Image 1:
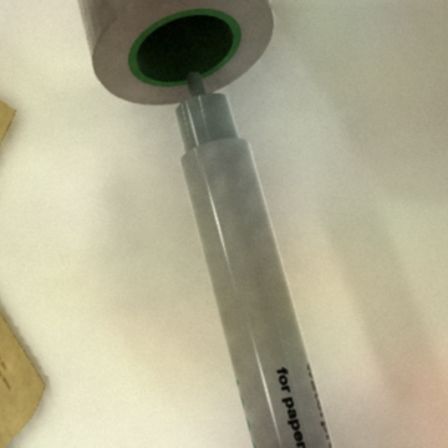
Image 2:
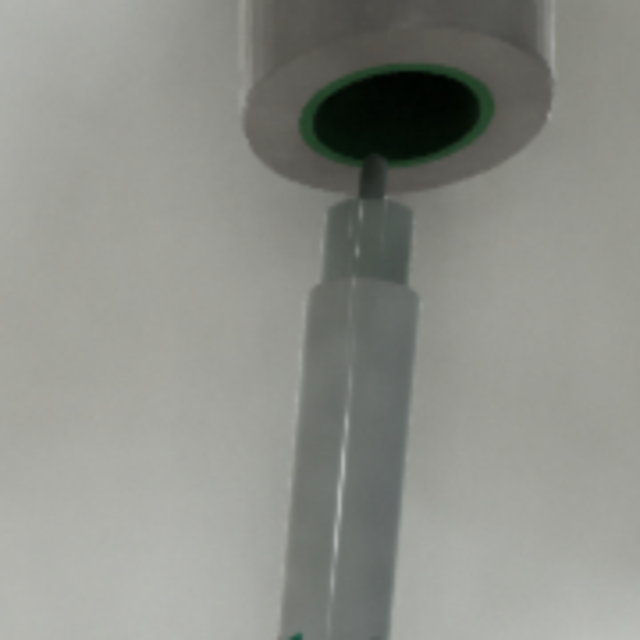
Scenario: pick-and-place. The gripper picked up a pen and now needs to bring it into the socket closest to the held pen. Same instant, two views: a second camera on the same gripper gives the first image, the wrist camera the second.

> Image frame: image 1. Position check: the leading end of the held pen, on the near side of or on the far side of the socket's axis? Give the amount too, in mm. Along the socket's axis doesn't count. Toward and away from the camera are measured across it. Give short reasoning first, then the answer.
Image 1: leading end at [192, 72], socket at [184, 50]
Image 2: leading end at [375, 155], socket at [395, 118]
Let g be the gap along the axis, d the offset away from image 1's camera, and s the offset to the right in image 1
s ≈ 0.1 mm
In image 1 it looks 3.9 mm out along the axis: 0.81 g + 0.59 d = 3.9
In image 2 it looks -2.1 mm across the axis (right is positive): -0.61 d + 0.8 s = -2.1
Solving: g = 2.2 mm, d = 3.6 mm
Answer: 3.6 mm to the far side

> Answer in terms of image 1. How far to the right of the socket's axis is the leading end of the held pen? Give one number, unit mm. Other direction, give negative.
0.1

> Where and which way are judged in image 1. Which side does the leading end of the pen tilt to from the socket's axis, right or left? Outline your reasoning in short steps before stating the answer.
Leading end at [192, 72]
50 mm back along its center line: [270, 365]
If it were straight, that would be at [282, 358]
The difference has a component of 13.3 px left
At about 6.96 px/mm, that's 13.3 / 6.96 = 1.9 mm
Its rear end leans asin(1.9 / 50) = 2° that way, so its leading end points right
Answer: right

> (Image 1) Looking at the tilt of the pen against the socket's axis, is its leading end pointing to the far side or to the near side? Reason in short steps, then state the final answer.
If it were straight, the pen would be seen about 56° from end-on
It's seen about 62° from end-on
Its rear end leans 62 - 56 = 6° to the far side, so its leading end points to the near side
Answer: near side

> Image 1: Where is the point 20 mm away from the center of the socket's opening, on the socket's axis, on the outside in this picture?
[216, 152]

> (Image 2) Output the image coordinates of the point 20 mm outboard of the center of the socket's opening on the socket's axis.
[398, 305]

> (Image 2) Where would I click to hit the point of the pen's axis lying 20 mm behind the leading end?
[358, 344]

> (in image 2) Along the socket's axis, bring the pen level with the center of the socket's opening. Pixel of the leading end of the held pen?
[375, 136]

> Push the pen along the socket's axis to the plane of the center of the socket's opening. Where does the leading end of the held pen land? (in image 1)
[189, 62]
